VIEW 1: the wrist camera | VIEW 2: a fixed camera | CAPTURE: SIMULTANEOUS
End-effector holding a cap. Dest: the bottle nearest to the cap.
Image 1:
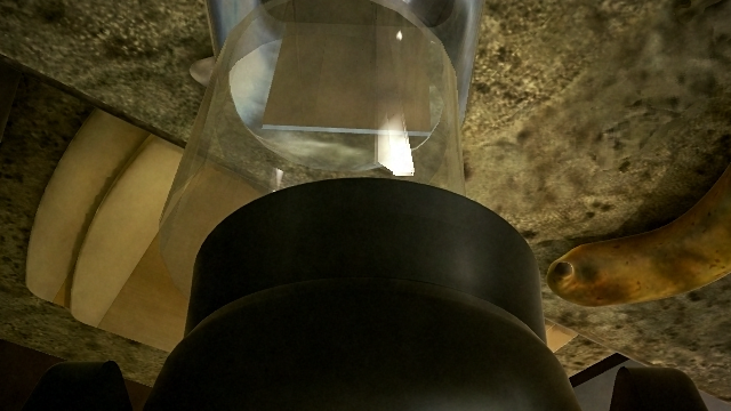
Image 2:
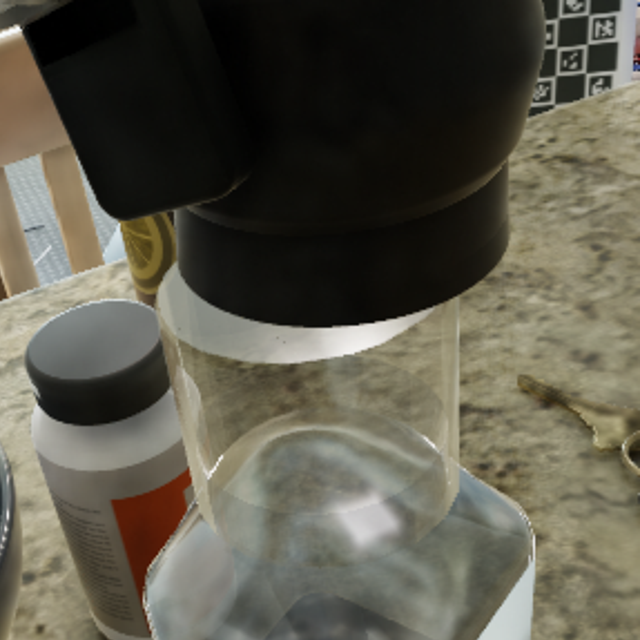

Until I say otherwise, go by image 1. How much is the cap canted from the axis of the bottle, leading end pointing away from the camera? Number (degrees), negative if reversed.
-1
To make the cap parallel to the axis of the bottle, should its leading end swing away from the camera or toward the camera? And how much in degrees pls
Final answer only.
1° away
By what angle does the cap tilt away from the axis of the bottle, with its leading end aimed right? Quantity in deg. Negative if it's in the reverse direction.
-2
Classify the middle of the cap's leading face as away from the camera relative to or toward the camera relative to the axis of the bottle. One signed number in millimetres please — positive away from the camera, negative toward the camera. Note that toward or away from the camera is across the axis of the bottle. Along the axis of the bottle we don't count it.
1.1
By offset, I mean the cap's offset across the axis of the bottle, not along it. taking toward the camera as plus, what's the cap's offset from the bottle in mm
-1.1 mm
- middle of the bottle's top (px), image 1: (313, 272)
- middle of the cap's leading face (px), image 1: (366, 295)
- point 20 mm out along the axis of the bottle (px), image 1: (296, 405)
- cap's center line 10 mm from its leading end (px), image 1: (364, 359)
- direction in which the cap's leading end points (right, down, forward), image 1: [0.02, -0.74, 0.67]
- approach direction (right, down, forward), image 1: [0.05, -0.72, 0.69]
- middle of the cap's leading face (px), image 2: (336, 238)
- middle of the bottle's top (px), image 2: (300, 275)
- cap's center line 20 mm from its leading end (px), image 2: (330, 109)
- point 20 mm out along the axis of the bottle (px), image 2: (285, 150)
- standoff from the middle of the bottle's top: 2.3 mm
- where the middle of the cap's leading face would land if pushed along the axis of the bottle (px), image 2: (337, 252)
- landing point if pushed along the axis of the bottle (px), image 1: (366, 282)
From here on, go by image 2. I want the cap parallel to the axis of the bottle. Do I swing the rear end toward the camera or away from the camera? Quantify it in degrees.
1° toward
